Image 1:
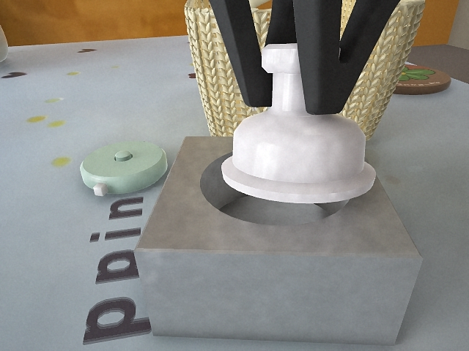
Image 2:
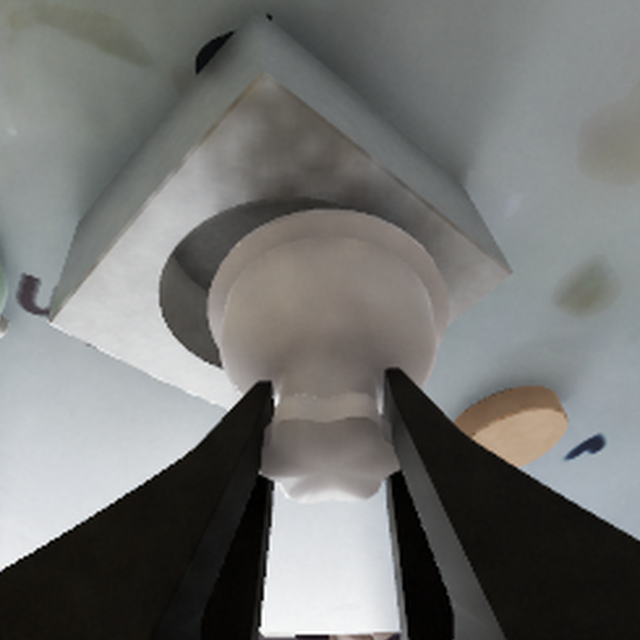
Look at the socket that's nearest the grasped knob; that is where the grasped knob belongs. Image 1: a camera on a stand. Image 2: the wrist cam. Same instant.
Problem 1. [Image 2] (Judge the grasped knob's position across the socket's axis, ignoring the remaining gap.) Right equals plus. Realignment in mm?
-9 mm

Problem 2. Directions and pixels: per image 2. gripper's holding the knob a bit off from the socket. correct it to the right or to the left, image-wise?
to the left

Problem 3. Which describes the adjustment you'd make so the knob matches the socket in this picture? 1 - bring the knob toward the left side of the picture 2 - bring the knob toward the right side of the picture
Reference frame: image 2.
1

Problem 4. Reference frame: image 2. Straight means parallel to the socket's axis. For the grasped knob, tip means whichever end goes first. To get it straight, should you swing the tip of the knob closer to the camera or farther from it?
closer

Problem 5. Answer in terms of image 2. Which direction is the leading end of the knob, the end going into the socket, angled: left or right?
right
